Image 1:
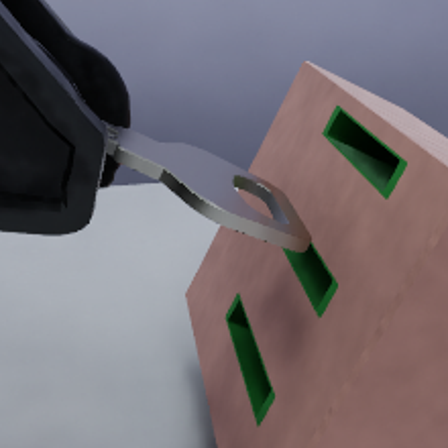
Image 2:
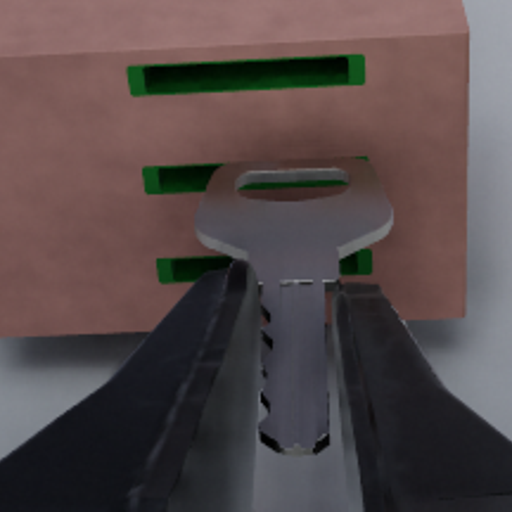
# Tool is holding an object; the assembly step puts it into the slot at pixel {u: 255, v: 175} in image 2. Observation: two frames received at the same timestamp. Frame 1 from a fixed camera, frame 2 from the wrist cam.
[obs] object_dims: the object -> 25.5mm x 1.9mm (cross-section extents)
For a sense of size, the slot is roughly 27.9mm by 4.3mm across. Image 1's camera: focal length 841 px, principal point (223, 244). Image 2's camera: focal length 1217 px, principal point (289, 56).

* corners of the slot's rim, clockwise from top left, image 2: (157, 168), (352, 158), (354, 183), (160, 192)
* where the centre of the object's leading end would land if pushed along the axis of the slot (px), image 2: (293, 143)
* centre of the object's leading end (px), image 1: (295, 220)
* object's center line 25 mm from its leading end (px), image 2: (293, 285)

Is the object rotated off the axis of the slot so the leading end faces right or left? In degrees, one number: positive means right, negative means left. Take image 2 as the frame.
0
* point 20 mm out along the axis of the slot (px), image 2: (251, 267)
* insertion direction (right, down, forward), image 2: [0.01, -0.51, 0.86]
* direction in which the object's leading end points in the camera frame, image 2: [0.00, -0.50, 0.86]
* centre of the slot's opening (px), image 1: (300, 253)
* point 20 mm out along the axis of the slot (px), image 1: (171, 198)
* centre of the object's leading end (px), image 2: (293, 164)

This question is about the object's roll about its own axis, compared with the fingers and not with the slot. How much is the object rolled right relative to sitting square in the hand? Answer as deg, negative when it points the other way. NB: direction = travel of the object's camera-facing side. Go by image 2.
0
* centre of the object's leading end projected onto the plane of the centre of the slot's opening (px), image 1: (328, 235)

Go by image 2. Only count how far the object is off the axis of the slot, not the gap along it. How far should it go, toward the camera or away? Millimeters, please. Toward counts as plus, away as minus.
-6 mm

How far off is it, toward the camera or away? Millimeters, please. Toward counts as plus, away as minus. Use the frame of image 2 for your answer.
+6 mm
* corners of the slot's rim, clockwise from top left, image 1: (287, 207), (333, 280), (316, 309), (275, 231)

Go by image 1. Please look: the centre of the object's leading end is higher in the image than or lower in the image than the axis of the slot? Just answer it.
higher

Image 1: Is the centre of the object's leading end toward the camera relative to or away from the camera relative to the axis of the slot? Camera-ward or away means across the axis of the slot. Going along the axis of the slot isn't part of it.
toward

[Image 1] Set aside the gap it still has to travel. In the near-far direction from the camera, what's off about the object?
It's too near the camera.

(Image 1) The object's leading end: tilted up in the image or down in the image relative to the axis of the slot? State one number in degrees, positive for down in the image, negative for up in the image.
0
